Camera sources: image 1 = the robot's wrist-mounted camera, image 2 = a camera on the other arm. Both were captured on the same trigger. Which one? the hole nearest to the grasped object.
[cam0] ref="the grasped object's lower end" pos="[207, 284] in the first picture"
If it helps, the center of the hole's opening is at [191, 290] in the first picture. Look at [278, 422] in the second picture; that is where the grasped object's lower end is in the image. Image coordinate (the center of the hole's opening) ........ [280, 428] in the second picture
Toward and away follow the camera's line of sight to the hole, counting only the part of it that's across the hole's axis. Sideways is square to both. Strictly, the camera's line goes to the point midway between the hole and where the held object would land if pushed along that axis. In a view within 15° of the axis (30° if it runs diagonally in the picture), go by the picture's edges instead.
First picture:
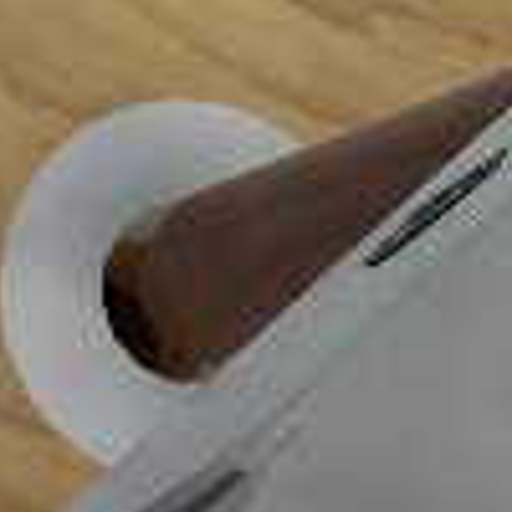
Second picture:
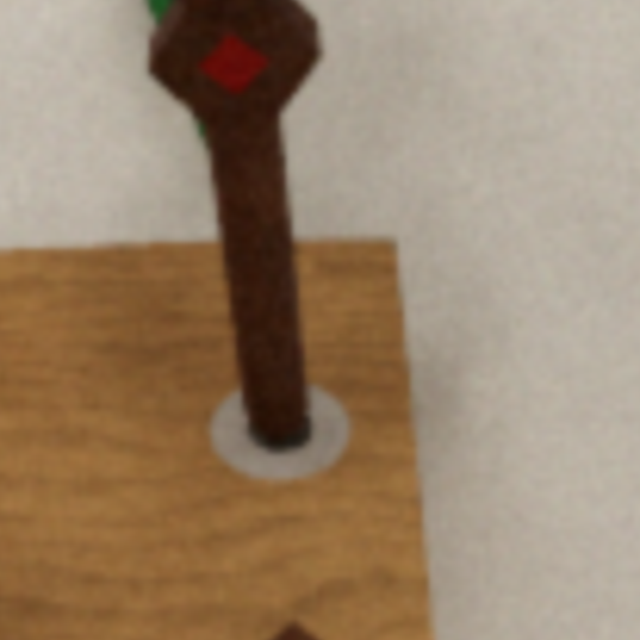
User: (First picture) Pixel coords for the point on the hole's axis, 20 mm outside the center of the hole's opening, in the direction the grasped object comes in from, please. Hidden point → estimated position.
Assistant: [305, 224]

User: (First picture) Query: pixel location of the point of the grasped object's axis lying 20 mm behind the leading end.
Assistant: [341, 239]

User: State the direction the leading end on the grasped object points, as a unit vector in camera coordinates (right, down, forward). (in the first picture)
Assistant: [-0.52, 0.27, 0.81]

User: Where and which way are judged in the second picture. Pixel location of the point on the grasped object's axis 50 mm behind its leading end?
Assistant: [250, 183]

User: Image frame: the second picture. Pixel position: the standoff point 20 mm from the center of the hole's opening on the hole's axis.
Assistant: [279, 343]

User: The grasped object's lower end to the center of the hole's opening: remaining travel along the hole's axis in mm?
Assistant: 1.8 mm

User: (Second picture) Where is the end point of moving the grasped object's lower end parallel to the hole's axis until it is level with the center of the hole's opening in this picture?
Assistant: [278, 429]

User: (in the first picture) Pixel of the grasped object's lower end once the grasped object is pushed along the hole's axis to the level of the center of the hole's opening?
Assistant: [197, 289]

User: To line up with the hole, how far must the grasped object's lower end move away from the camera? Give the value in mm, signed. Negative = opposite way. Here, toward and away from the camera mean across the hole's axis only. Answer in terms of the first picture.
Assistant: -0.4
